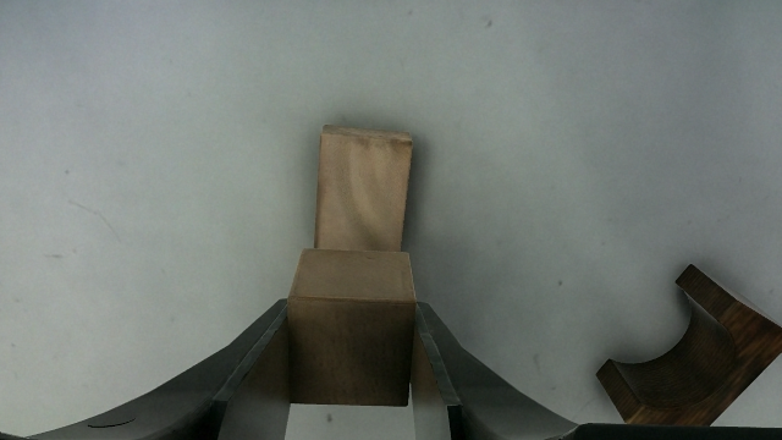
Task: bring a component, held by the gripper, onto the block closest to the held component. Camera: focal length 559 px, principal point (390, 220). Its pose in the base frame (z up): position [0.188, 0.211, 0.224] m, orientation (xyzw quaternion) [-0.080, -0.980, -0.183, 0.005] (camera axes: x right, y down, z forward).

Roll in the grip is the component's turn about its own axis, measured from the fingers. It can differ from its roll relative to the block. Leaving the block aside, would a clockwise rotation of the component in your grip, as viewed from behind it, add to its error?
Yes
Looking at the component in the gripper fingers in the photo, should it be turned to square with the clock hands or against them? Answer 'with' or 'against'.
against
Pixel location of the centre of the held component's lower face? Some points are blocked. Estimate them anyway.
(353, 296)
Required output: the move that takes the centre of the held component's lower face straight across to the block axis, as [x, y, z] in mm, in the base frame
[0.9, 5.0, 0.0]
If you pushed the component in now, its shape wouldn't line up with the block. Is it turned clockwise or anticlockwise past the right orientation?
It's turned anticlockwise past it.
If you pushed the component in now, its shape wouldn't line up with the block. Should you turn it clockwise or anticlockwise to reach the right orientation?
Turn it clockwise.
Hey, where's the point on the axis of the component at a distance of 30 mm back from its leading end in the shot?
(350, 354)
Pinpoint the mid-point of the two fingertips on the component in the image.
(352, 291)
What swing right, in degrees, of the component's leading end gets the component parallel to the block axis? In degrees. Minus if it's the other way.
0
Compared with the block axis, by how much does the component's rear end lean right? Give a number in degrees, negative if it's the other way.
0
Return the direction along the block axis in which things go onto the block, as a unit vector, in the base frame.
[0.00, 0.00, -1.00]
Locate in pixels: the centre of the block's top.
(355, 263)
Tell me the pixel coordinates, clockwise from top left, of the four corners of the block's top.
(319, 132), (413, 141), (386, 373), (306, 368)
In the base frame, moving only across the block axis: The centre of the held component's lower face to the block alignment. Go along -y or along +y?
+y
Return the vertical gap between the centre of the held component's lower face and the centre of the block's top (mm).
33.0 mm
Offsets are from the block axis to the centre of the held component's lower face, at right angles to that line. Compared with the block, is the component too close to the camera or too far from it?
Too close
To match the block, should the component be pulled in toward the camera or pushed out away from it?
Pushed out
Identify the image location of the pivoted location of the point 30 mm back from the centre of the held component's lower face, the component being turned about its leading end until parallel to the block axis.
(351, 356)
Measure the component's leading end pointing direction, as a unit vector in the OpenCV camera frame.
[-0.03, -0.34, 0.94]
